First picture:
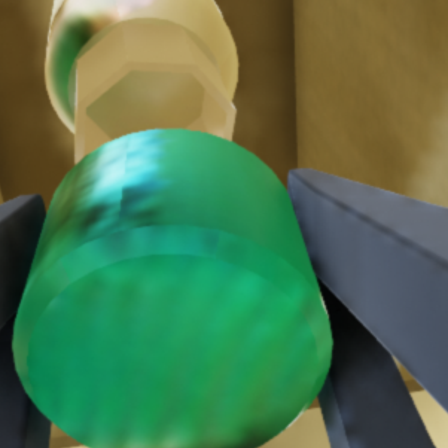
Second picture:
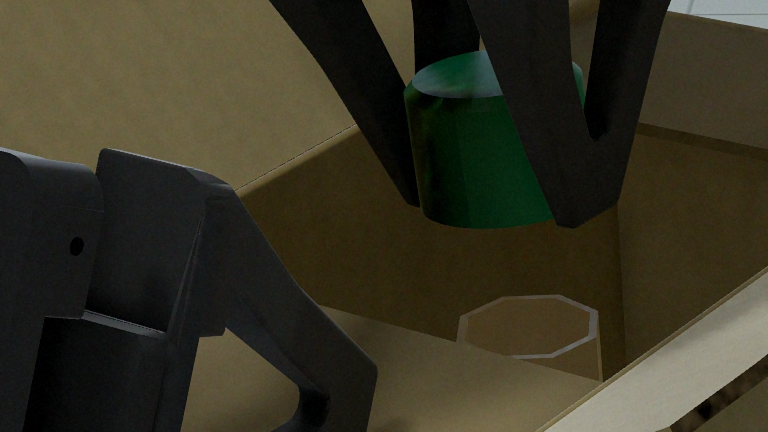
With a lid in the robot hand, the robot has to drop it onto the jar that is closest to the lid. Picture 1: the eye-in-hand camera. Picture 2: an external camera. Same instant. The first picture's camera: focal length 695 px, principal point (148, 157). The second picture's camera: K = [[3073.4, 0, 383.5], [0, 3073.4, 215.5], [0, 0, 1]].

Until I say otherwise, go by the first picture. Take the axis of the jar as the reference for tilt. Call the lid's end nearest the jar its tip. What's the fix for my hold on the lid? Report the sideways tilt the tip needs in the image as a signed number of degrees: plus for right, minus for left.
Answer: -5°

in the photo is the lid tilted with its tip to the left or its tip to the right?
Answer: right

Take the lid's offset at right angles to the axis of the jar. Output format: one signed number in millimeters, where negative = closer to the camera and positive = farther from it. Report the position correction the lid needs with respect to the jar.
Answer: -2

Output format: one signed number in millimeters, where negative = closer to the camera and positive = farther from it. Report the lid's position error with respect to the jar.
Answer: 2

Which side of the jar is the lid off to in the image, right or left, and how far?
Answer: Left, 1 mm

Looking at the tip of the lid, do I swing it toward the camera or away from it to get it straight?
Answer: Toward

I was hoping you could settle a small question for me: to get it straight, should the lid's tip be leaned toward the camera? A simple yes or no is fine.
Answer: Yes

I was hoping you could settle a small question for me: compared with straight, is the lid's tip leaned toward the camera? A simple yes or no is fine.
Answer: No
